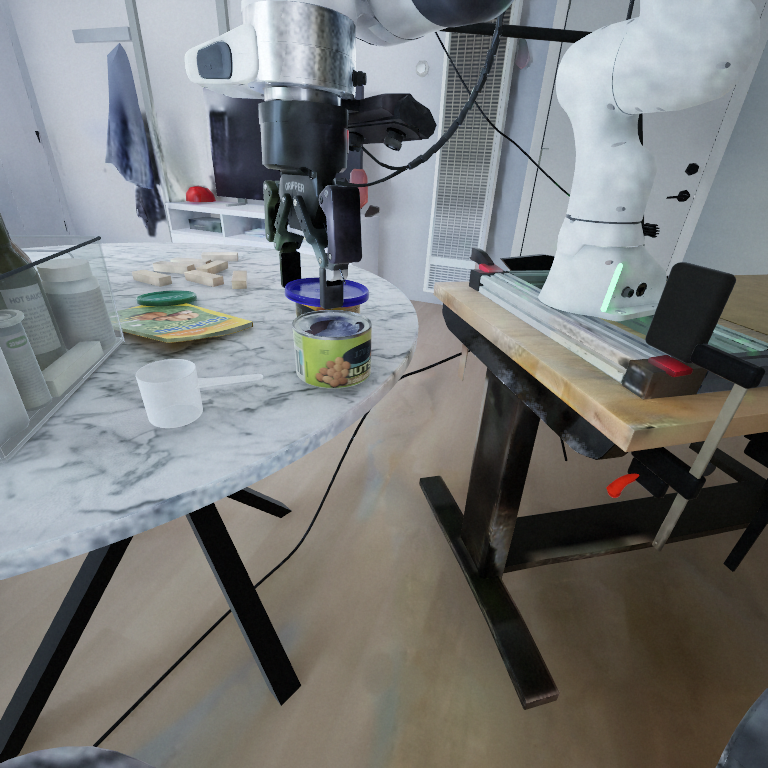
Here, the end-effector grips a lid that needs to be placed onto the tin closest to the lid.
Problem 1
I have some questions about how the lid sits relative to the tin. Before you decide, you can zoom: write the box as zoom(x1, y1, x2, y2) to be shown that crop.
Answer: zoom(230, 210, 400, 380)
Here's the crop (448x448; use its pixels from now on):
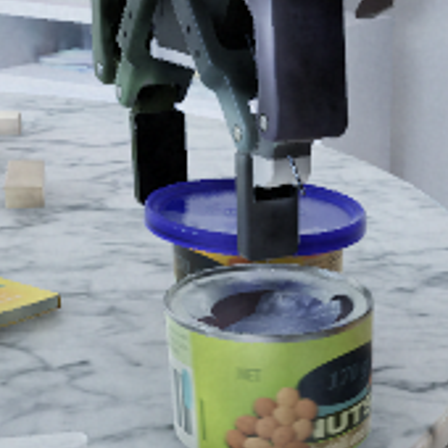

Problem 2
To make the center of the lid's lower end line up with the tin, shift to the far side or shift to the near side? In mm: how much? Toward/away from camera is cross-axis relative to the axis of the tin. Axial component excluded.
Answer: Unclear from this view: somewhere between 5.0 mm to the near side and 8.0 mm to the far side. I'd look again from closer, or from another side.

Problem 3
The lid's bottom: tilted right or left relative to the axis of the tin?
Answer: left

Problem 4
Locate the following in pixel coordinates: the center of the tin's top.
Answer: (269, 296)

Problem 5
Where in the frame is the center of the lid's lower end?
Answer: (256, 223)

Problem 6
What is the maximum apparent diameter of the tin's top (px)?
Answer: 212

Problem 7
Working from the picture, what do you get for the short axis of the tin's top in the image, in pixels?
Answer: 73

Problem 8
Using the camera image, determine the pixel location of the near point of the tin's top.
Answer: (271, 336)

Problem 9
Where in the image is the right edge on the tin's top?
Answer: (374, 296)

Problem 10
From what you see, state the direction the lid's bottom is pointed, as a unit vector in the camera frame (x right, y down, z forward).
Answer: [-0.08, 0.88, 0.47]

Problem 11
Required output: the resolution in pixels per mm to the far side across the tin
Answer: 0.9

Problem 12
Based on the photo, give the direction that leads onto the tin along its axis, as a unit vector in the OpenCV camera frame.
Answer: [-0.04, 0.88, 0.48]

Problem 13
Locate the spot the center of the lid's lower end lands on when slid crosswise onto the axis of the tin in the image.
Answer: (268, 225)

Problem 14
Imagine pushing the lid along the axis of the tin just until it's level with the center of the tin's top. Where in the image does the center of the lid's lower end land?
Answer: (258, 294)
